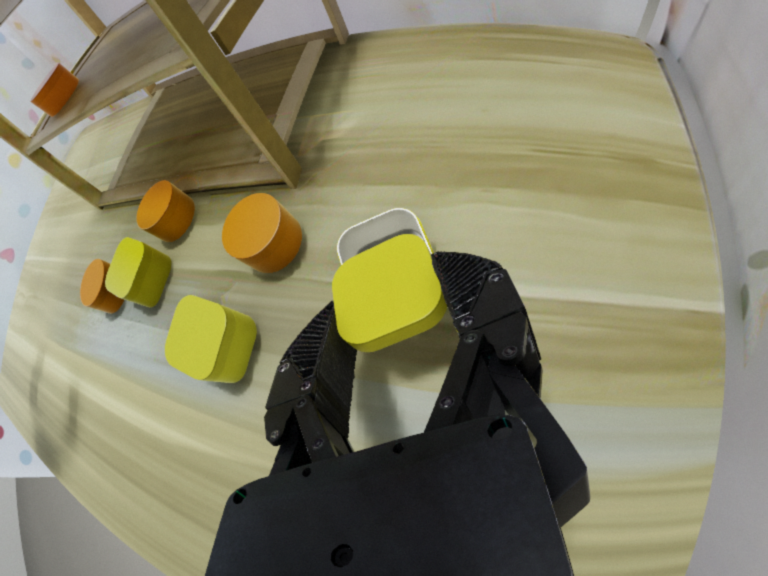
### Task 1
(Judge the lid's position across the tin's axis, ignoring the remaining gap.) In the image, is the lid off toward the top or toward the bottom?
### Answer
Bottom
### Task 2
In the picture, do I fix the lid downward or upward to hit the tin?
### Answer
Fix it upward in the picture.
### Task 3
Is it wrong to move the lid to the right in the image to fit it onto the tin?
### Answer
Yes
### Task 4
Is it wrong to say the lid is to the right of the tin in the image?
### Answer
No
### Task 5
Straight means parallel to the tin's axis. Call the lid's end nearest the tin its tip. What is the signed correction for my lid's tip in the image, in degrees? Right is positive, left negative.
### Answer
-10°
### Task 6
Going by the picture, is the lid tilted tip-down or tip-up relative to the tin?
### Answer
tip-down
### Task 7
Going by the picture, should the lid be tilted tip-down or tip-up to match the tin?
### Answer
tip-up
